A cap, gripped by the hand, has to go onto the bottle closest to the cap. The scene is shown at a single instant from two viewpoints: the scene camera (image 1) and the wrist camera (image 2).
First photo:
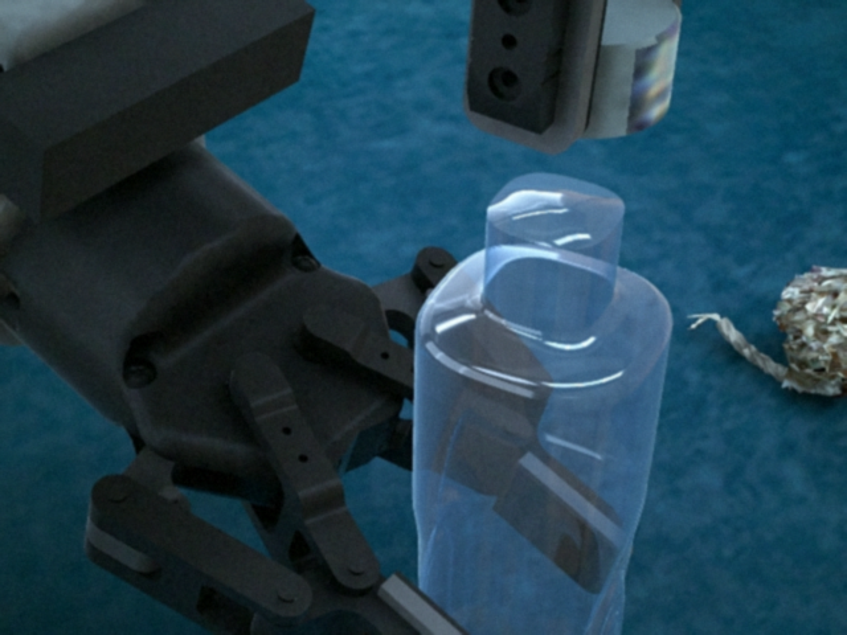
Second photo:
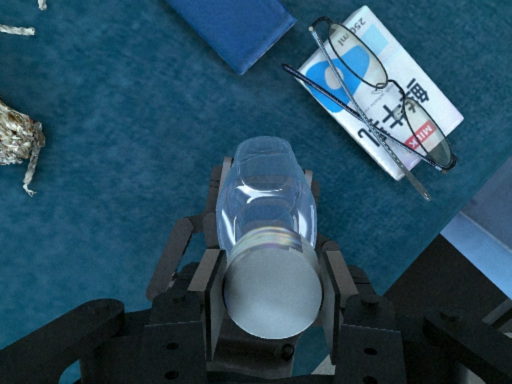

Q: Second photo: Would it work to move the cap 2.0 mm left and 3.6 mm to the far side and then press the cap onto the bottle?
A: Yes. It's already straight, so go ahead.
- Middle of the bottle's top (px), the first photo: [555, 208]
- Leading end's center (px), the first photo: [577, 94]
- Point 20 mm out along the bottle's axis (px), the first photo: [562, 123]
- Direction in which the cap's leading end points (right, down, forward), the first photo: [-0.01, 0.80, 0.60]
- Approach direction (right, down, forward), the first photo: [-0.01, 0.79, 0.62]
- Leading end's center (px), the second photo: [273, 270]
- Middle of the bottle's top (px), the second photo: [267, 248]
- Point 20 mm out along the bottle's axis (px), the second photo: [267, 269]
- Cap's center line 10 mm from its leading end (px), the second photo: [273, 283]
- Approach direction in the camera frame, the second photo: [0.02, -0.27, 0.96]
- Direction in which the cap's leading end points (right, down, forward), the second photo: [0.04, -0.27, 0.96]
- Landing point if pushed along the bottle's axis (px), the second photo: [271, 240]
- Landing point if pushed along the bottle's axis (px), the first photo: [568, 218]
